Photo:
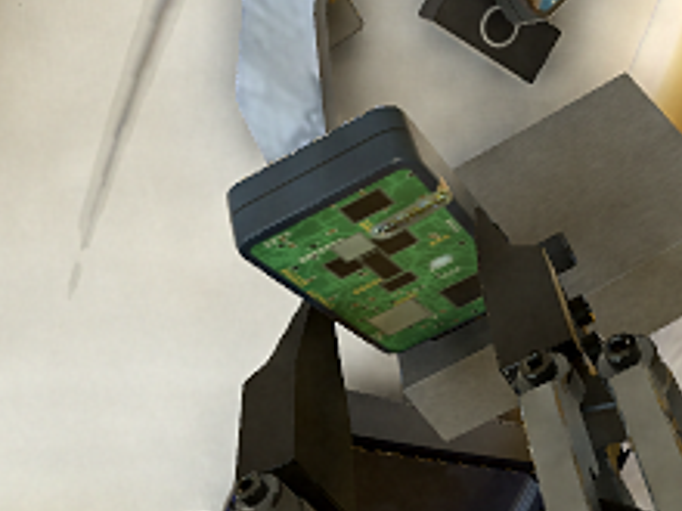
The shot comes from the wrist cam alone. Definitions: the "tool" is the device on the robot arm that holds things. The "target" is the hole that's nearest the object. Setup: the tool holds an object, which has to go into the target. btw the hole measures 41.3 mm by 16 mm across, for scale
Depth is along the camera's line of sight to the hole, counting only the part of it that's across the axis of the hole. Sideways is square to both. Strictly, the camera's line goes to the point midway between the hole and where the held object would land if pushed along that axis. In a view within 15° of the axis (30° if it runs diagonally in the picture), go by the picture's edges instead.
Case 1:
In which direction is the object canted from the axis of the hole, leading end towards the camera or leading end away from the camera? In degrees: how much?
Away, 26°
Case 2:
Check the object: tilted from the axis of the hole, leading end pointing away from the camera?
Yes
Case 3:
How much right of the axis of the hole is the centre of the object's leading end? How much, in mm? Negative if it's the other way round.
-11.7
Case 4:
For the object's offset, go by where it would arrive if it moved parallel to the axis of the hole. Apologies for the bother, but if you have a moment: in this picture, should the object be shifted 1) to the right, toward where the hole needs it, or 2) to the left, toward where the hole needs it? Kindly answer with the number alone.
1
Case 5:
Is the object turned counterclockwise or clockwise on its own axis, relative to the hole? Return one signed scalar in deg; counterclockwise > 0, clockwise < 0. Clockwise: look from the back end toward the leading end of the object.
-3
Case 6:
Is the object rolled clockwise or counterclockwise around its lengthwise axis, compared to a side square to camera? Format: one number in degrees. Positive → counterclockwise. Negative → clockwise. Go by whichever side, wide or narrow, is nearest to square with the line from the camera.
-25
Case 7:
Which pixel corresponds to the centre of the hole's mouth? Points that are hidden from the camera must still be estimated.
(498, 286)
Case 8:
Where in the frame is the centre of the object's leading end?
(452, 302)
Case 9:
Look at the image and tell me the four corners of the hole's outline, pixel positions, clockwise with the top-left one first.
(422, 305), (562, 230), (579, 263), (431, 342)
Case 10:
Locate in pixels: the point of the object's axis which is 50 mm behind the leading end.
(361, 220)
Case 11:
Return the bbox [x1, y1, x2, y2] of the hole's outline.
[422, 230, 579, 342]
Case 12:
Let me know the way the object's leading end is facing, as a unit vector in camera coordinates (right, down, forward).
[0.37, 0.54, 0.76]
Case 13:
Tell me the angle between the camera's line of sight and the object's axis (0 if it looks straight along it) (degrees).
30°
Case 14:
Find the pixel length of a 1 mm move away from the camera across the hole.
2.3
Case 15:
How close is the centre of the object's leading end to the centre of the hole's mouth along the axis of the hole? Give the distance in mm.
4.0 mm
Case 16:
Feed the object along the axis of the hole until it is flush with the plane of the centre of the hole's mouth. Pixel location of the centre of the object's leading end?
(459, 312)
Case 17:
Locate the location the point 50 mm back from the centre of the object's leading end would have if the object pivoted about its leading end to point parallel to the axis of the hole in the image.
(347, 150)
